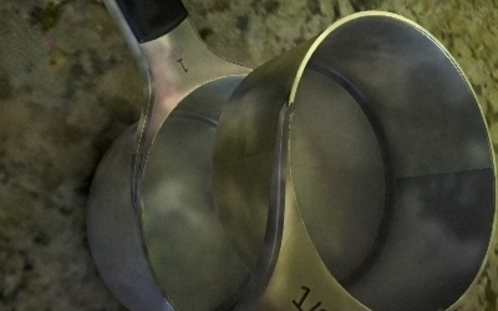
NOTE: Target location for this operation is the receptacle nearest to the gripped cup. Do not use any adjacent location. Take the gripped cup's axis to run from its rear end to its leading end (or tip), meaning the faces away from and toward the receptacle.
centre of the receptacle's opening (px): (260, 202)
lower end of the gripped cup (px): (308, 174)
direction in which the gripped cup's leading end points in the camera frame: [-0.62, 0.23, 0.75]

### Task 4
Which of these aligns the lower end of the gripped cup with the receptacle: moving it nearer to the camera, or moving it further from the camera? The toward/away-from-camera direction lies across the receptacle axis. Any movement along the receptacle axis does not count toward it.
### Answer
further

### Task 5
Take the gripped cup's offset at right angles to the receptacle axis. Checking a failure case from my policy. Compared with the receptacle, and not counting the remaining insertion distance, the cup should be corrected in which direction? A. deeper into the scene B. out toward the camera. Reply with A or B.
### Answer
A

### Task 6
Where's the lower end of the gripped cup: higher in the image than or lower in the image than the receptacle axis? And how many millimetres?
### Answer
6 mm higher

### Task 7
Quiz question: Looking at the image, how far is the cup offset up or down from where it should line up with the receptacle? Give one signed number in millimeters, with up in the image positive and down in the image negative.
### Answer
+6 mm

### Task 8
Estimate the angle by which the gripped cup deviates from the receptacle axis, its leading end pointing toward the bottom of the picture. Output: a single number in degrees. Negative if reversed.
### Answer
-1
